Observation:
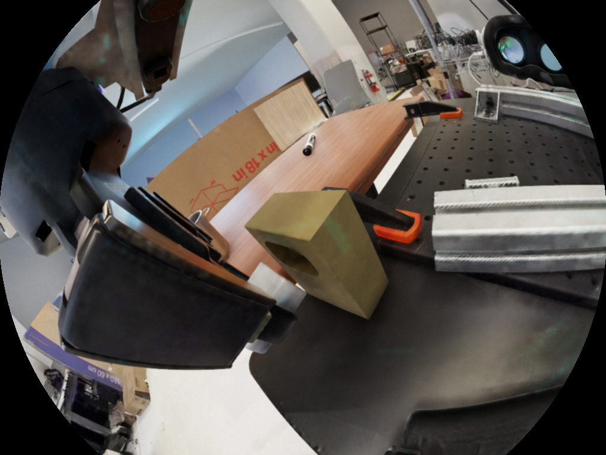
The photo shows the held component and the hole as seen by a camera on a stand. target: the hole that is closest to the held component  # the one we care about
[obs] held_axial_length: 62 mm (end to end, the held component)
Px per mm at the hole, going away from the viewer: 0.4
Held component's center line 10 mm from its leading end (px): (274, 289)
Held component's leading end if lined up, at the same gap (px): (279, 272)
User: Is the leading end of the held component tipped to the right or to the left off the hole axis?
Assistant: Left
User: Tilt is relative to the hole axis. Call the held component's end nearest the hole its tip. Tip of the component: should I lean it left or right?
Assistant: Right.
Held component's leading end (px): (282, 276)
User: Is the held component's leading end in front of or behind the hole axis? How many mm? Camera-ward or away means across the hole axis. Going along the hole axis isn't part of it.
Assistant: Unclear from this view: somewhere between 3 mm in front and 8 mm behind. A closer look or another angle would help.
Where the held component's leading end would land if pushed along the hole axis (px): (293, 263)
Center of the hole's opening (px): (290, 258)
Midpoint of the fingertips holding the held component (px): (270, 311)
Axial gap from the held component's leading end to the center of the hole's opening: 11 mm
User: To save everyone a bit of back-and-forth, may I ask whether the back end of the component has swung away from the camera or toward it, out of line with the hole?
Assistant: Away
